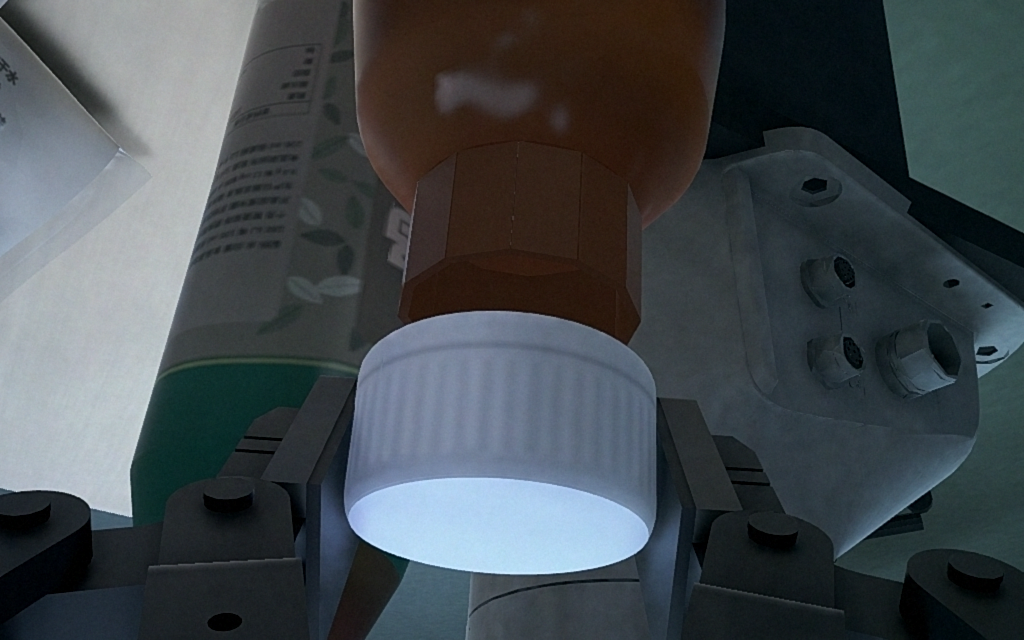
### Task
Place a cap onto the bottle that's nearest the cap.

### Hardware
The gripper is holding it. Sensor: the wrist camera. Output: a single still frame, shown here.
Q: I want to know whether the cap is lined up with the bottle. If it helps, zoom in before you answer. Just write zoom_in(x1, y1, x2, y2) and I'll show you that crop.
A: zoom_in(260, 130, 750, 620)
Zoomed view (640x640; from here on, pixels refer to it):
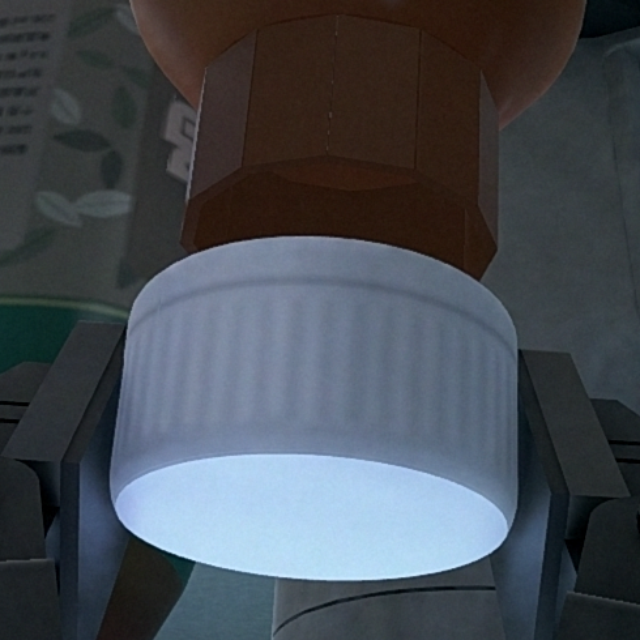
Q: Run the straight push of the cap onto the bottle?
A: Not yet. Swing the cap's back end 2° closer to the camera, pivoting on its leading end. Shift the cap 0.8 mm right. Then slide it straight on.
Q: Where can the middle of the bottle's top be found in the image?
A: [337, 246]
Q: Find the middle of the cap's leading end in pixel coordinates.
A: [323, 324]
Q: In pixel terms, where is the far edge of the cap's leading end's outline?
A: [318, 399]
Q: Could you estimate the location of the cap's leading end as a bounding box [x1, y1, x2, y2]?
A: [132, 231, 515, 399]
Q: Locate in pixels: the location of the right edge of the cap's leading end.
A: [514, 336]
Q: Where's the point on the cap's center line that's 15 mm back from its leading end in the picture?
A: [314, 465]
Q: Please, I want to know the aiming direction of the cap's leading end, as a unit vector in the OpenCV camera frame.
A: [0.05, -0.88, 0.48]
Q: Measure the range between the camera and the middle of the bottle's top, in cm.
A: 15.3 cm
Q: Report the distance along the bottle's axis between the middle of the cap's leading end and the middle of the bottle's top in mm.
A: 9.4 mm
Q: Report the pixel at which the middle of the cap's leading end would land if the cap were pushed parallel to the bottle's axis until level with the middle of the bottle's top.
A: [329, 245]
